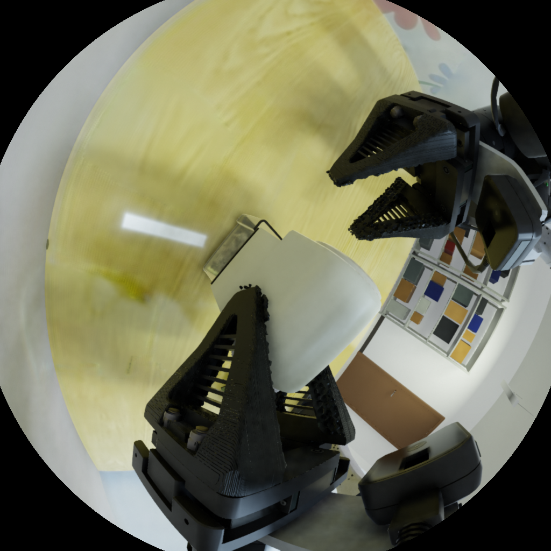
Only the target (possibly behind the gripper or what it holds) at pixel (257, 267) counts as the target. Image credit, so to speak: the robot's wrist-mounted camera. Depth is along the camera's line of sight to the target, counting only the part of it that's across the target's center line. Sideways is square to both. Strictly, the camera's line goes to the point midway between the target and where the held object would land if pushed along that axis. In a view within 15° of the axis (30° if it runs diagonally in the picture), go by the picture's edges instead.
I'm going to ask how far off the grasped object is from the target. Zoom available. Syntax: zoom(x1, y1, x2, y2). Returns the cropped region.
zoom(120, 160, 410, 450)
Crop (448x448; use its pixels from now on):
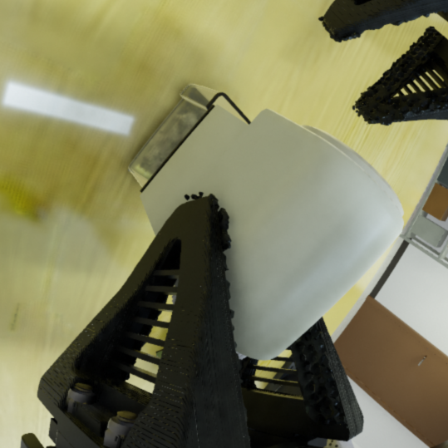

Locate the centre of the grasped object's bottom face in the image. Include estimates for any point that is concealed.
(213, 177)

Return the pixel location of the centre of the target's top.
(213, 166)

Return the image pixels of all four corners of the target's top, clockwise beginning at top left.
(222, 88), (273, 145), (206, 229), (139, 191)

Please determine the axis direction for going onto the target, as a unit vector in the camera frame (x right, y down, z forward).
[-0.57, -0.43, 0.70]

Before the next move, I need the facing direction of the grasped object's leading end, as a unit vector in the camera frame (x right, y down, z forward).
[-0.45, -0.45, 0.77]

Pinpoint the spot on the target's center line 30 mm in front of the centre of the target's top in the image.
(250, 195)

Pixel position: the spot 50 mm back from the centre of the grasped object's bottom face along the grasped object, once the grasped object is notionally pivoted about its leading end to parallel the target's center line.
(288, 239)

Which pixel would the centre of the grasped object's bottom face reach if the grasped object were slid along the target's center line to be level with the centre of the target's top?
(204, 169)

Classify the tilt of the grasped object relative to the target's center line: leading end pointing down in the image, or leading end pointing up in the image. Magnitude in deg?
Up, 5°

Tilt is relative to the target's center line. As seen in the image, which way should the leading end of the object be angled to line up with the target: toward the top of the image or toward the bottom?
bottom

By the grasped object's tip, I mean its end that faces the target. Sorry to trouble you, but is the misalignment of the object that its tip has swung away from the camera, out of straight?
Yes

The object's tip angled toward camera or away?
away

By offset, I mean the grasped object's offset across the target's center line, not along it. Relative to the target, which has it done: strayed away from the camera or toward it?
toward

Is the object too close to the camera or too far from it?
Too close

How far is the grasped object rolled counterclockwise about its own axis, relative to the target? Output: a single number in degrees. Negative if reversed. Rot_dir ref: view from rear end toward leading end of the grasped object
1

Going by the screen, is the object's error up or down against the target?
The error is down on the screen.

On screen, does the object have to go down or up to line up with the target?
Up
